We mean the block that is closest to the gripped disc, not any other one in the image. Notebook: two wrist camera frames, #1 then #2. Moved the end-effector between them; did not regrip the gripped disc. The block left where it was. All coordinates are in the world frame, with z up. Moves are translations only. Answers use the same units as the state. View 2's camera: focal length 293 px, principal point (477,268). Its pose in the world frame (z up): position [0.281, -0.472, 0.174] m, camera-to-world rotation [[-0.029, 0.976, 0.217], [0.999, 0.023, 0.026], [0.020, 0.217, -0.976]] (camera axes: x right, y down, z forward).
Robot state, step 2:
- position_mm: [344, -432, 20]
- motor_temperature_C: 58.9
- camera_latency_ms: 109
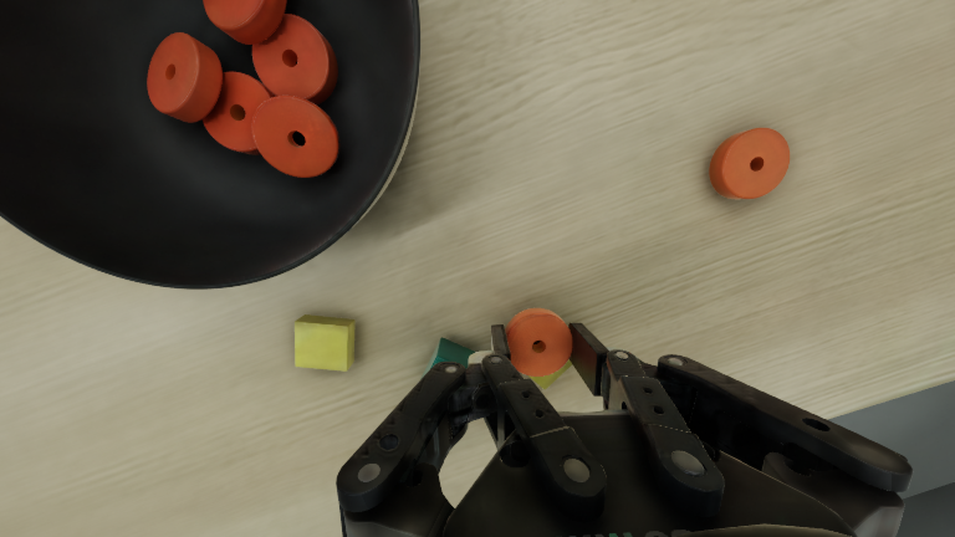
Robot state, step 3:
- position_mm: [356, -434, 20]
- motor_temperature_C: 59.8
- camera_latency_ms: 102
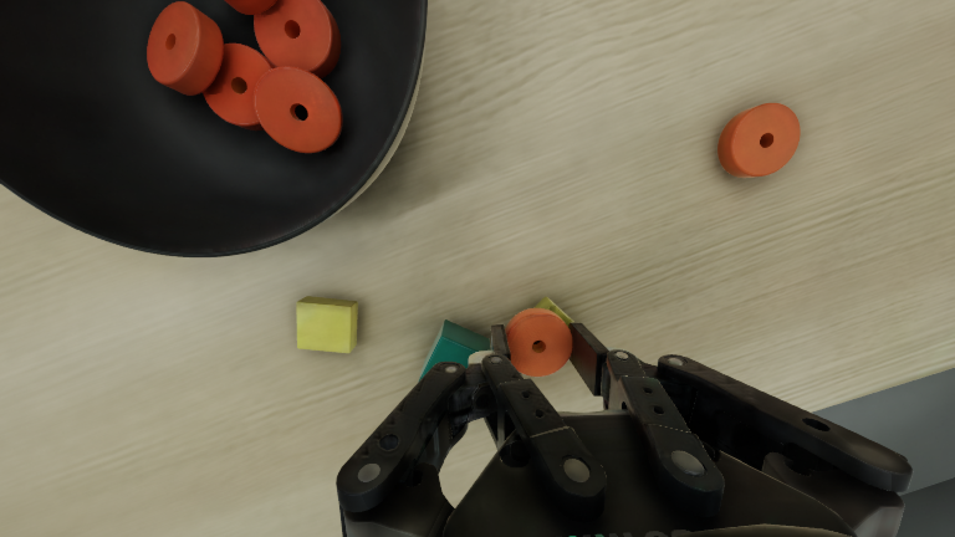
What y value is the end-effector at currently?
-434 mm
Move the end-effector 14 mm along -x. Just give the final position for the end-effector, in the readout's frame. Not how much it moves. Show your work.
Now at [356, -434, 20]
Move by [-14, 0, 0]
x: 356 - 14 = 342
y: -434 + 0 = -434
z: 20 + 0 = 20
Final answer: [342, -434, 20]
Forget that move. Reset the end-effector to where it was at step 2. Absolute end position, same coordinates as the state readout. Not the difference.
[344, -432, 20]
